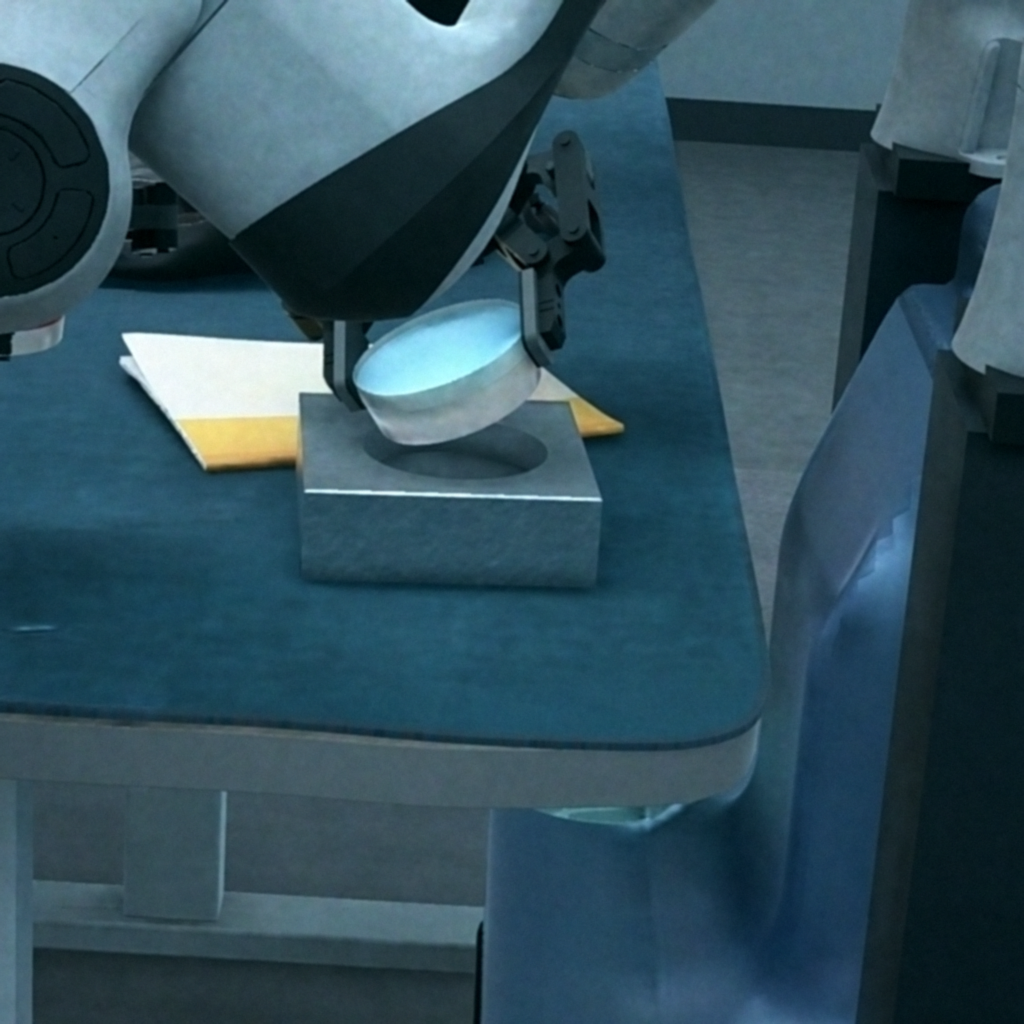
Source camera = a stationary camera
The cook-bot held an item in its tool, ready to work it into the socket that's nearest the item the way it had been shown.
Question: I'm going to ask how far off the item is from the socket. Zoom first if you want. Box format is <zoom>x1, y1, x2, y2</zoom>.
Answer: <zoom>330, 240, 720, 630</zoom>
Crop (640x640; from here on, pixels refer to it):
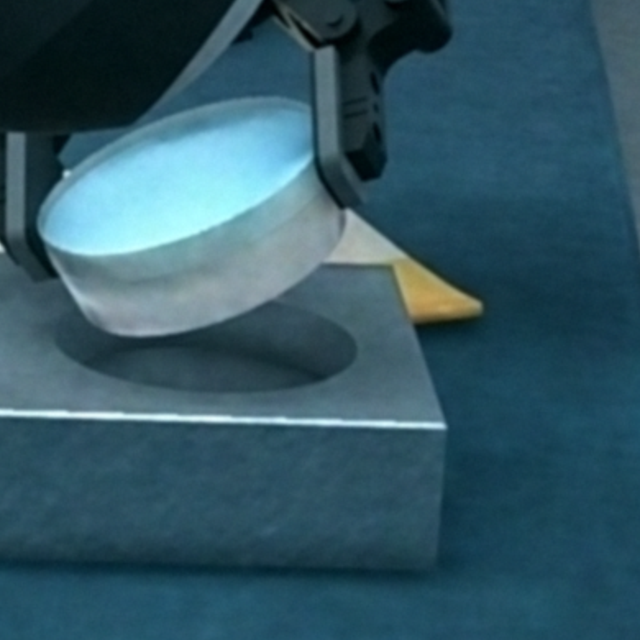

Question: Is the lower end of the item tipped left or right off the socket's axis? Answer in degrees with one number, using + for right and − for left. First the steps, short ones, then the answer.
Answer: Lower end at [215, 262]
20 mm back along its center line: [189, 196]
If it were straight, that would be at [219, 188]
The difference has a component of 30.1 px left
At about 3.89 px/mm, that's 30.1 / 3.89 = 7.7 mm
Its tail end leans asin(7.7 / 20) = 23° that way, so its lower end points right
Answer: 23

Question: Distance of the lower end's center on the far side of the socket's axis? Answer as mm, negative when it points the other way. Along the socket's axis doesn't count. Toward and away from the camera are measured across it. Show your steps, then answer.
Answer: Lower end at [215, 262], socket at [205, 340]
Gap along the axis ≈ 21.7 mm
Pushed straight in, it lands at [210, 341]
Its miss has a component of 0.7 px to the near side
Scale that way ≈ 1.26 px/mm
Offset = 0.7 / 1.26 = 0.6 mm
Answer: -0.6

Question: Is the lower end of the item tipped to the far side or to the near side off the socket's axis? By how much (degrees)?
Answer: far side, 8°
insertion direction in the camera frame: [-0.06, 0.94, 0.35]
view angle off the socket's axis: 71°
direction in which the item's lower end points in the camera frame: [0.33, 0.83, 0.45]
